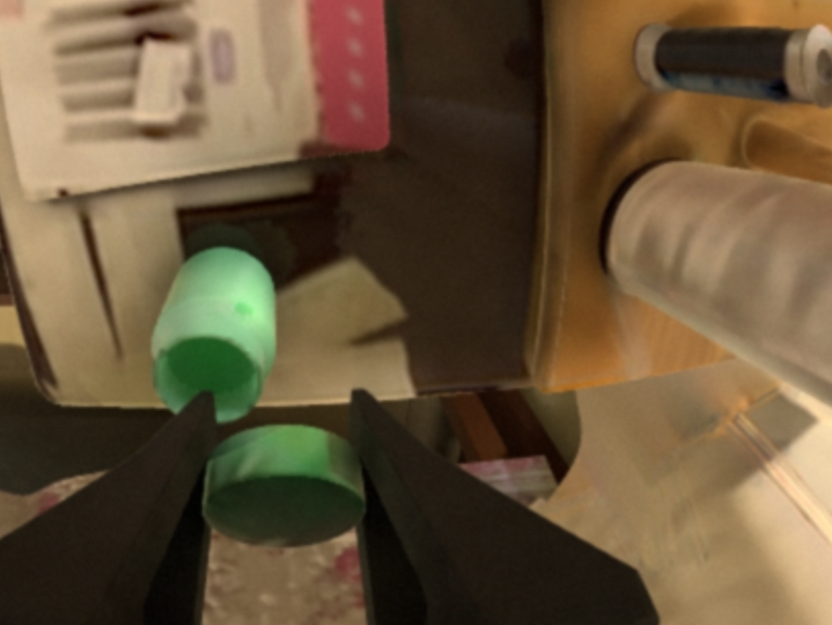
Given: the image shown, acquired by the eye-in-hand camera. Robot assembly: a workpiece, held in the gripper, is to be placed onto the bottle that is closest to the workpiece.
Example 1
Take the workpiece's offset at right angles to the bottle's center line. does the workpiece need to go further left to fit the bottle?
yes
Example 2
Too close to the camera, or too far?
Too far.
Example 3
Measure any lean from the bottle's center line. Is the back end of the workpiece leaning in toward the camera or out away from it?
away
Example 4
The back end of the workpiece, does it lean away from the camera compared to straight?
Yes
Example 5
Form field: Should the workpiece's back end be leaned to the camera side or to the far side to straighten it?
The back end should be leaned 14.4° to the camera side.
